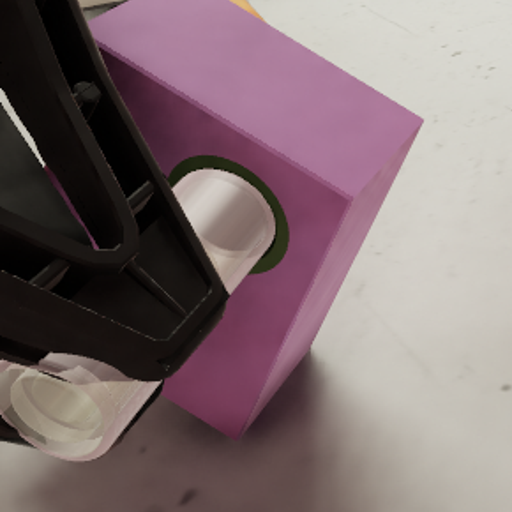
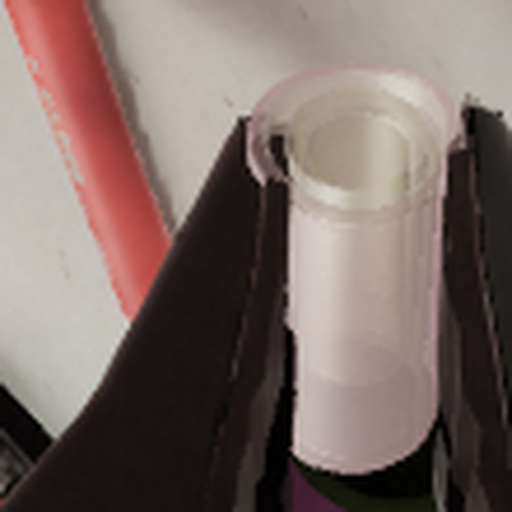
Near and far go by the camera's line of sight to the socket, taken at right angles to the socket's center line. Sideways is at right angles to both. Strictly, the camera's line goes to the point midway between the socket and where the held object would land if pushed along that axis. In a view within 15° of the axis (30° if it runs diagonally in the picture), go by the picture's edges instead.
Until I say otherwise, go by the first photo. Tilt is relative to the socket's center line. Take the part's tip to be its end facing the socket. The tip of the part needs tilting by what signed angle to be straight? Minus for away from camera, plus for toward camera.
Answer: +2°
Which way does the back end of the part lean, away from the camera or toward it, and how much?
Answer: Toward the camera, 2 degrees.
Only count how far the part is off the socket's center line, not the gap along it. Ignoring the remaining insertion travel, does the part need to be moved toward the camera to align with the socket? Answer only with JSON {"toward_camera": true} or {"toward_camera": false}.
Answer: {"toward_camera": false}
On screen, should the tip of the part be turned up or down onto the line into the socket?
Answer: down
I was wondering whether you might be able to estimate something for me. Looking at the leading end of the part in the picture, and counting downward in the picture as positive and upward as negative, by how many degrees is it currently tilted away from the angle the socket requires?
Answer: -5°
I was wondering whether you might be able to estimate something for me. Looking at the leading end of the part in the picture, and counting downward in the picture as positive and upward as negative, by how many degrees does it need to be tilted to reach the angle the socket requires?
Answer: +5°
